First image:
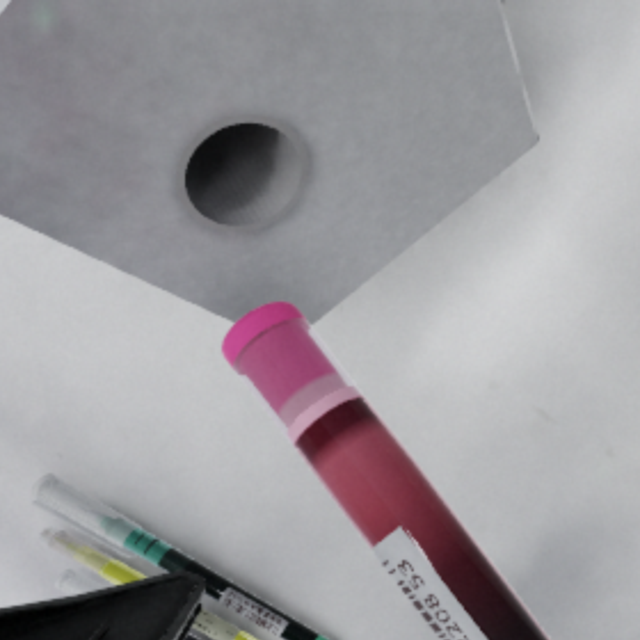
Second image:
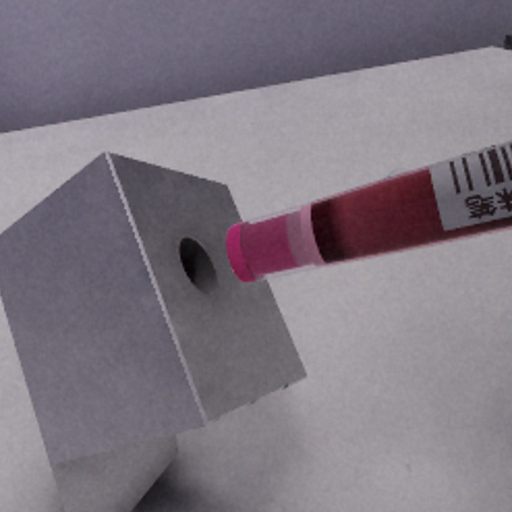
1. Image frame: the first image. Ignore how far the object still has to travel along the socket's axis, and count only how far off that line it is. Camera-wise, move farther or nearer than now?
Nearer
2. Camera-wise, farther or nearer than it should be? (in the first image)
Farther
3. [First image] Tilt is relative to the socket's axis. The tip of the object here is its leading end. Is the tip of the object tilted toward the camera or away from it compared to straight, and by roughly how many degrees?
Toward the camera, 9°
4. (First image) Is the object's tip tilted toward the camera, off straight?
Yes.
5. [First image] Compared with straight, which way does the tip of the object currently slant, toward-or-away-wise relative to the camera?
Toward the camera
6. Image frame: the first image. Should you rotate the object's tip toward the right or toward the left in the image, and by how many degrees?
Toward the right, 7°
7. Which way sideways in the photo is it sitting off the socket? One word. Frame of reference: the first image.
left
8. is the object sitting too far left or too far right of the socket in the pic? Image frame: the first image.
too far left
